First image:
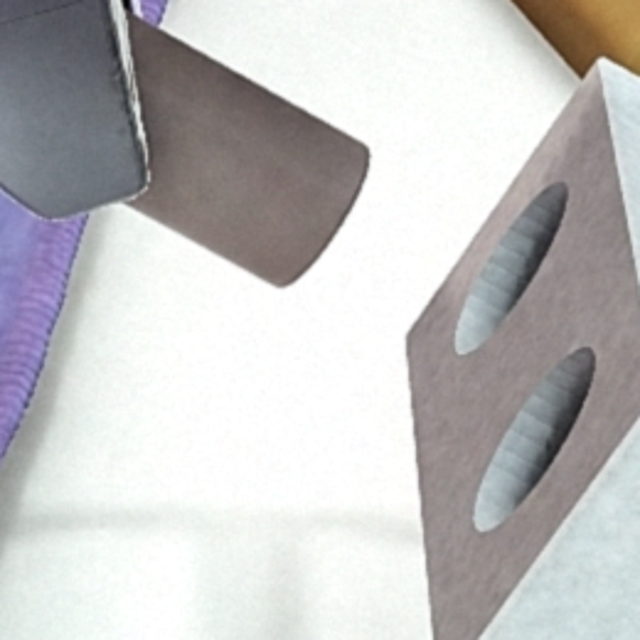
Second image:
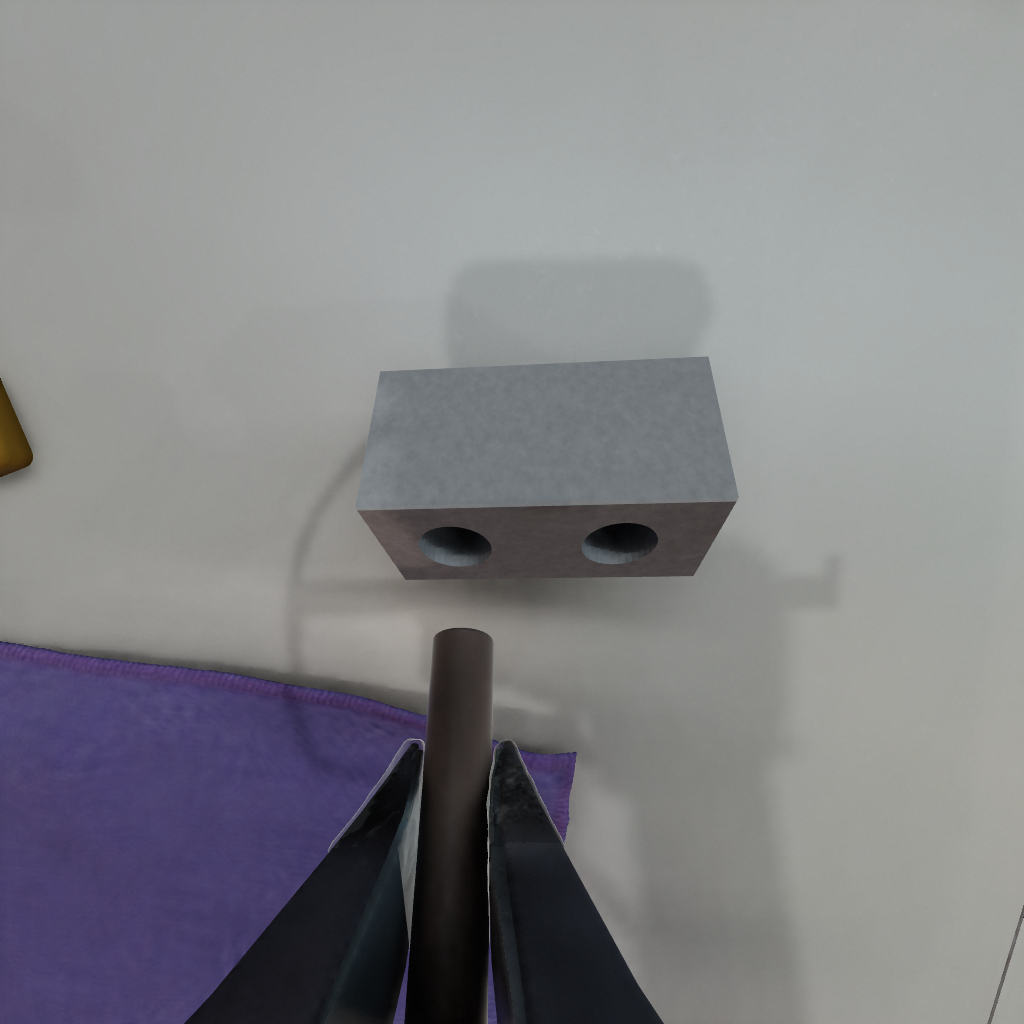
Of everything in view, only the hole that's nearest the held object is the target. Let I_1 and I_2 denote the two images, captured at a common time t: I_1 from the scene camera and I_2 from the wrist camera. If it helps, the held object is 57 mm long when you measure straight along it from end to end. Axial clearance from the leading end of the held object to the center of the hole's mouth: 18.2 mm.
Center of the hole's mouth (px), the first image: [510, 268]
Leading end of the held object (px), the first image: [326, 219]
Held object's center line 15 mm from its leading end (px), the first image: [188, 144]
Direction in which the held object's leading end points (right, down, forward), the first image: [0.84, 0.45, 0.32]
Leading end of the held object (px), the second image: [463, 638]
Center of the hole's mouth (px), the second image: [455, 548]
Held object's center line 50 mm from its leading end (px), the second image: [450, 963]
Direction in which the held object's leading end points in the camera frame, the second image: [0.00, -0.87, 0.49]
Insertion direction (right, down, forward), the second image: [0.02, -0.88, 0.48]
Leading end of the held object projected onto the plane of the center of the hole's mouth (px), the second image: [468, 555]
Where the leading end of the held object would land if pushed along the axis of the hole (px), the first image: [491, 309]
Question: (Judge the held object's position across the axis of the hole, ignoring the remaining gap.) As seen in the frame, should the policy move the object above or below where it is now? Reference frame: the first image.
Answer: Above
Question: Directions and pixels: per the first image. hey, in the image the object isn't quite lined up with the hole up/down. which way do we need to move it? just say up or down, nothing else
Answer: up
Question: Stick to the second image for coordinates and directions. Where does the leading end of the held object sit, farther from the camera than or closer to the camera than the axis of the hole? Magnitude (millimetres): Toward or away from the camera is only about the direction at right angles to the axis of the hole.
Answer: Farther, 3.2 mm
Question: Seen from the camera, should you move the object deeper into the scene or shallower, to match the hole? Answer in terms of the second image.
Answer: Shallower
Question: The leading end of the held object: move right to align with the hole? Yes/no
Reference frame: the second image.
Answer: No
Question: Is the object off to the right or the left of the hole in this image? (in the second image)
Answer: The right
